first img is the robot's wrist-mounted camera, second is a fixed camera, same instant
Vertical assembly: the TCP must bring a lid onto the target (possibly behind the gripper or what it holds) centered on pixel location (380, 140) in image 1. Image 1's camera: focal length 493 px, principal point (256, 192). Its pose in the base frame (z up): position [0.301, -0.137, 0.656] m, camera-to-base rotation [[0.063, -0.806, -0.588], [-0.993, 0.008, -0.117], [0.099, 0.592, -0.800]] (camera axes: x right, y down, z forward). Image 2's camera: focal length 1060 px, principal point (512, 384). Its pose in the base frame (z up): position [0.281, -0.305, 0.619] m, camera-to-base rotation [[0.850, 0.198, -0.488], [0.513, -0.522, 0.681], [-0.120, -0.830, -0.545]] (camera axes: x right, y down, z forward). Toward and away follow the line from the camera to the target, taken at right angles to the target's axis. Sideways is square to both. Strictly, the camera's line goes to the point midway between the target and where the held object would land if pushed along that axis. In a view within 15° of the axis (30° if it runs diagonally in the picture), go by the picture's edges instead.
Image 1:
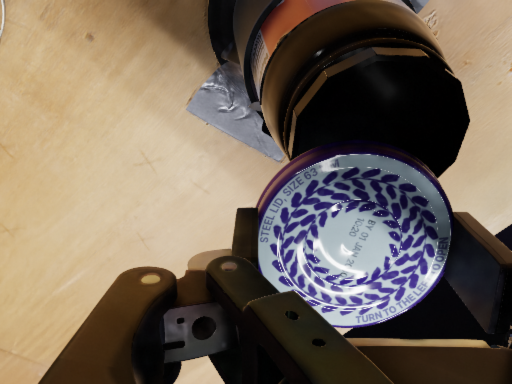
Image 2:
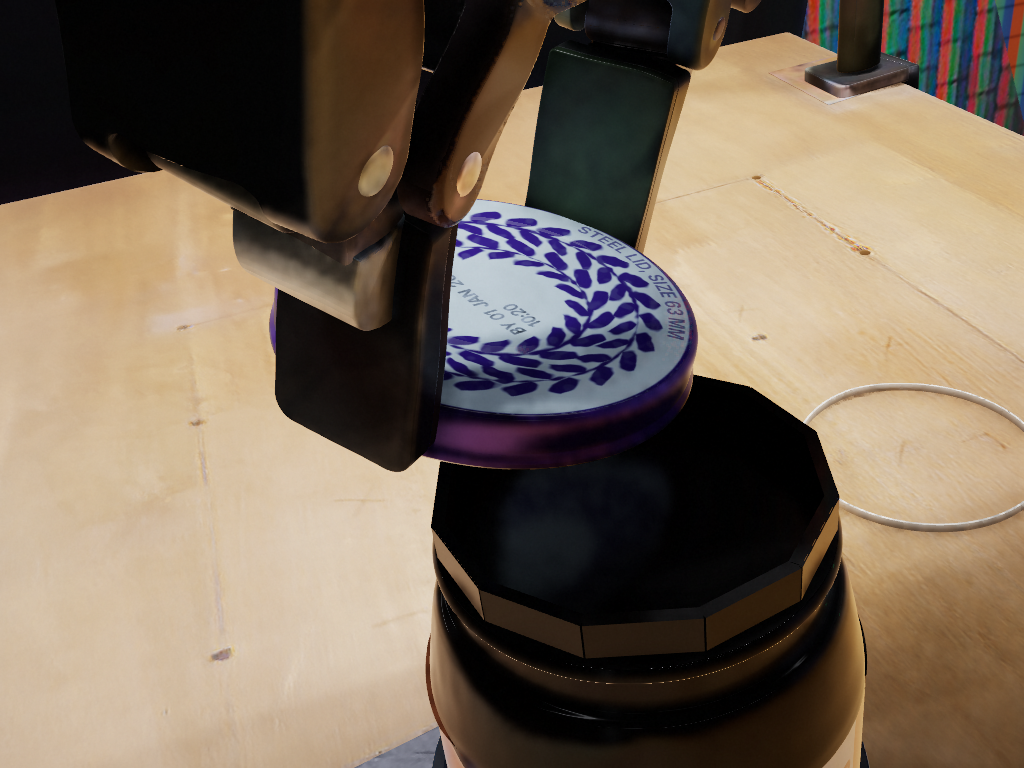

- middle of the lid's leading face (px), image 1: (349, 234)
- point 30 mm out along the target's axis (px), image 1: (412, 194)
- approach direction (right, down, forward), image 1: [-0.10, -0.59, 0.80]
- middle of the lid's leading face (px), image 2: (484, 334)
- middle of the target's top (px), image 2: (628, 477)
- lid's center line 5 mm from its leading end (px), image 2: (488, 308)
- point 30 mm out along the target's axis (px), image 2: (614, 300)
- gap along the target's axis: 14 mm
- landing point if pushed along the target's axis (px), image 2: (495, 405)
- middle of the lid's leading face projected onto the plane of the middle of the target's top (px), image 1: (339, 209)
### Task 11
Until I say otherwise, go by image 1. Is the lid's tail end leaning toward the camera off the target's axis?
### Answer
yes
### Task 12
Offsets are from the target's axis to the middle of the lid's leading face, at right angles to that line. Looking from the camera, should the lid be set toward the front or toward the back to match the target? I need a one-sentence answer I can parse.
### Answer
It should be set toward the front.
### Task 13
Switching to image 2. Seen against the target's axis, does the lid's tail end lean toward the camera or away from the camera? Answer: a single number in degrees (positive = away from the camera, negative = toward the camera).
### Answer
-2
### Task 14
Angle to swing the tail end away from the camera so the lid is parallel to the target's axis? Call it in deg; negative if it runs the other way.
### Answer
2
